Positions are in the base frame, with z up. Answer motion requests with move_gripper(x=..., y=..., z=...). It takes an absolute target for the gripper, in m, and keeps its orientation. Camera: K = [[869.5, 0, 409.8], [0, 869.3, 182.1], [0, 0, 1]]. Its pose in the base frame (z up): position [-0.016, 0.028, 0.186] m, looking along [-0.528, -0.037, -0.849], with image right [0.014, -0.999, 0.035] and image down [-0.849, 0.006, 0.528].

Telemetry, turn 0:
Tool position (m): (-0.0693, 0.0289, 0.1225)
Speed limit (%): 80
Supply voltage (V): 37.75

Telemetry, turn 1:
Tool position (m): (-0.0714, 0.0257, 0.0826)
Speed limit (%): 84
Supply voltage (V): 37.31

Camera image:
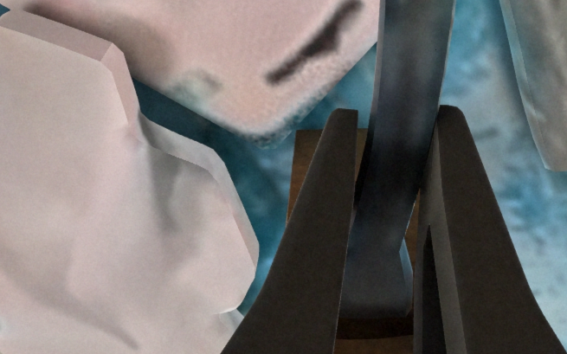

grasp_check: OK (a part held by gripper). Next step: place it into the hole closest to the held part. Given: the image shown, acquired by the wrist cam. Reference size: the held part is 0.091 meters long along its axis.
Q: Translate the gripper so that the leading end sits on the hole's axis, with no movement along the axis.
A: move_gripper(x=-0.0714, y=0.0253, z=0.0827)
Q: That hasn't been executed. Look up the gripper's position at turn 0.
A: (-0.0693, 0.0289, 0.1225)
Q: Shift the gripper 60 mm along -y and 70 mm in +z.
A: move_gripper(x=-0.0714, y=-0.0343, z=0.1526)
